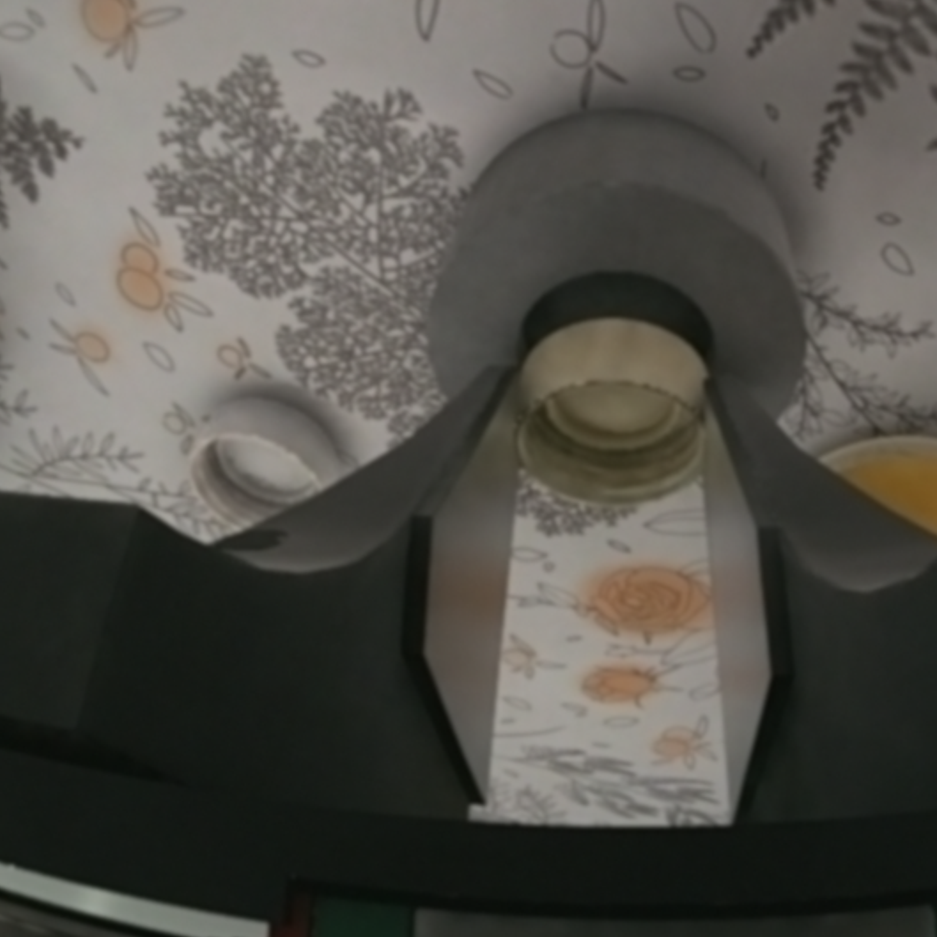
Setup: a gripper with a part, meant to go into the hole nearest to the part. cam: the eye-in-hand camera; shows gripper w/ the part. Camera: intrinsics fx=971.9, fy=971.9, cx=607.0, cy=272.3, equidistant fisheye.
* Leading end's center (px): (614,386)
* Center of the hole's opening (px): (615,355)
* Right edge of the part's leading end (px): (708,389)
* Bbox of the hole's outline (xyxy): [515, 270, 715, 431]
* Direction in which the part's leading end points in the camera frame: [0.03, -0.64, 0.76]
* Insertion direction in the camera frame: [0.04, -0.53, 0.85]
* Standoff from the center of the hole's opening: 4.2 mm
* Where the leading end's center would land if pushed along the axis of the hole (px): (615,370)
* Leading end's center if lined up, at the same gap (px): (615,371)
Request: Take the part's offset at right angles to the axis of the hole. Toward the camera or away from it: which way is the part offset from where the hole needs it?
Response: Away
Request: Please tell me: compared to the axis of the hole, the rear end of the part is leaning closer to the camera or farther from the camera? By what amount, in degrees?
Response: 8.3° farther
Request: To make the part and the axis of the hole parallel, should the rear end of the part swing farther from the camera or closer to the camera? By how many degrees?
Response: 8.3° closer
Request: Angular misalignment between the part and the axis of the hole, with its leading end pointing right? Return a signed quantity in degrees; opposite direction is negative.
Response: -0.7
